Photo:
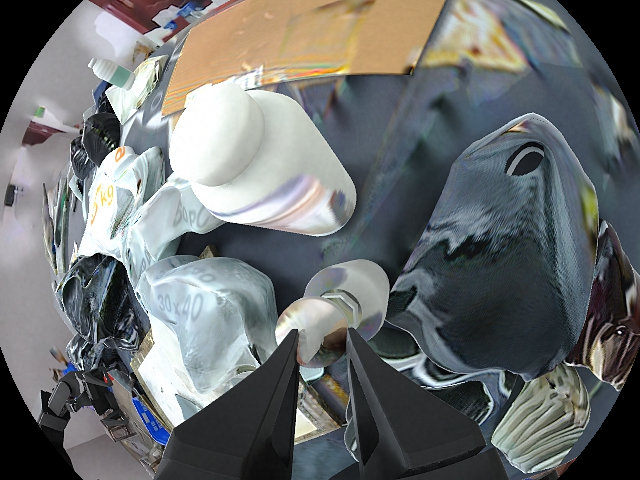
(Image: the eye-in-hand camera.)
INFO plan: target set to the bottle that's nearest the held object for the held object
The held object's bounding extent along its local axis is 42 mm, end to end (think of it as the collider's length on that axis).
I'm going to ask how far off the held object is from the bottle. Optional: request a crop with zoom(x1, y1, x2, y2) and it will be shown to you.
zoom(230, 220, 390, 380)
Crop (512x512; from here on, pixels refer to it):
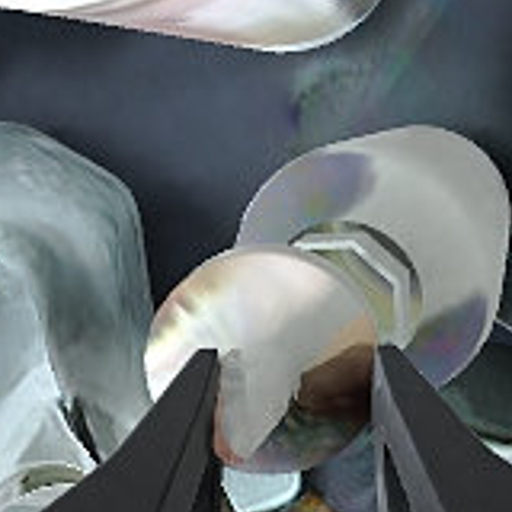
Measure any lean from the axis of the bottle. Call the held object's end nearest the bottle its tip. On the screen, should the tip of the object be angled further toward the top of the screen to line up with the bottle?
Yes
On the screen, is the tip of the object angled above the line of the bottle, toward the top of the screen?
No
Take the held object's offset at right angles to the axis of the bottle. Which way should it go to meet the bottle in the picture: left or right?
Right
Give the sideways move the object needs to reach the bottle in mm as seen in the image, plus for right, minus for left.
+3.9 mm
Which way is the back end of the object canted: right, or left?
It's canted right.
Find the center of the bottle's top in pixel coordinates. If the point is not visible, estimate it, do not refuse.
[329, 312]
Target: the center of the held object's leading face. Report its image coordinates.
[270, 346]
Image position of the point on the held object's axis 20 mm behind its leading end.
[255, 387]
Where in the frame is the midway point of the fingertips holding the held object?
[297, 376]
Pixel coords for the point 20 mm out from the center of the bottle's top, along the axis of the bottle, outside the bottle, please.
[300, 343]
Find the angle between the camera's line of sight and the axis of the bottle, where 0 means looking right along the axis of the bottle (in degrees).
22
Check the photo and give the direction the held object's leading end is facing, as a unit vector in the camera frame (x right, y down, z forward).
[0.09, 0.07, 0.99]
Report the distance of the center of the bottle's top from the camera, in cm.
15.2 cm
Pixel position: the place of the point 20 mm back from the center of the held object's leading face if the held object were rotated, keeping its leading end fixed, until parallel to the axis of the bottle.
[225, 388]
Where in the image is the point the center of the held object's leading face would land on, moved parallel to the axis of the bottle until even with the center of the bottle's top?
[311, 308]
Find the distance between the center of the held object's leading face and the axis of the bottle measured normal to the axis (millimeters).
3.9
